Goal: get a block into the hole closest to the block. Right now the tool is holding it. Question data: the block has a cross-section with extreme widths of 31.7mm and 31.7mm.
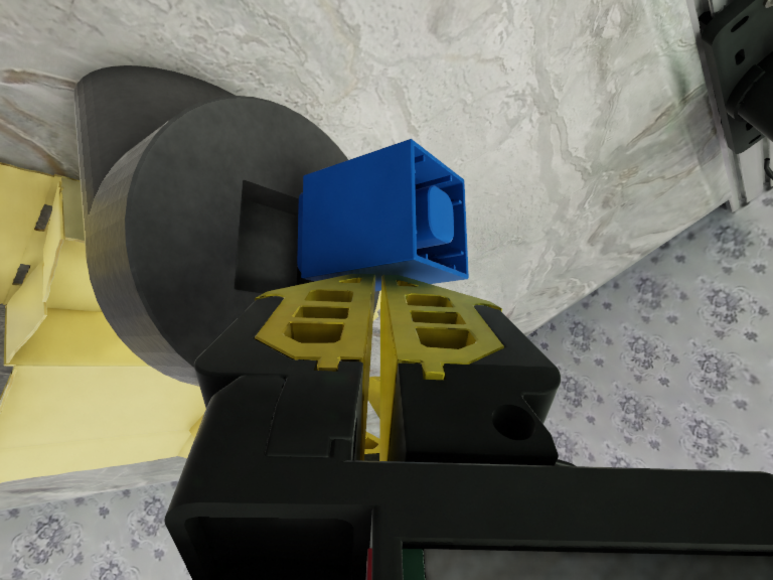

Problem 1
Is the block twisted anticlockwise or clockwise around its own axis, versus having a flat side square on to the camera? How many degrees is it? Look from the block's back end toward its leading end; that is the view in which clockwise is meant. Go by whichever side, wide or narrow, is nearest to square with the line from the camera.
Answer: clockwise, 21°
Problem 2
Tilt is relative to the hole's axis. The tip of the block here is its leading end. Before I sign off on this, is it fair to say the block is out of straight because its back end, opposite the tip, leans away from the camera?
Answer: Yes
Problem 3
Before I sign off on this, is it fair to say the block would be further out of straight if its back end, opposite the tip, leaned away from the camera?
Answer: Yes
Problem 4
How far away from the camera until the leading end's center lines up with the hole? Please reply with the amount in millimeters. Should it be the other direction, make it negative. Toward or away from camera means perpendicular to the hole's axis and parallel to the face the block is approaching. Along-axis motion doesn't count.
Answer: -2.3
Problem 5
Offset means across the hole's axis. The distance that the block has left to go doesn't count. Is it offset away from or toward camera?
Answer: Away
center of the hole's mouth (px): (285, 245)
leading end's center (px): (326, 240)
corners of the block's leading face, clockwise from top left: (297, 189), (351, 212), (351, 285), (296, 273)
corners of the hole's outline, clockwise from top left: (242, 179), (327, 208), (322, 302), (234, 289)
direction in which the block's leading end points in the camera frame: [-0.82, 0.11, 0.56]
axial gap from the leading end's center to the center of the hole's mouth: 18.7 mm
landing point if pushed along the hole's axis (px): (291, 248)
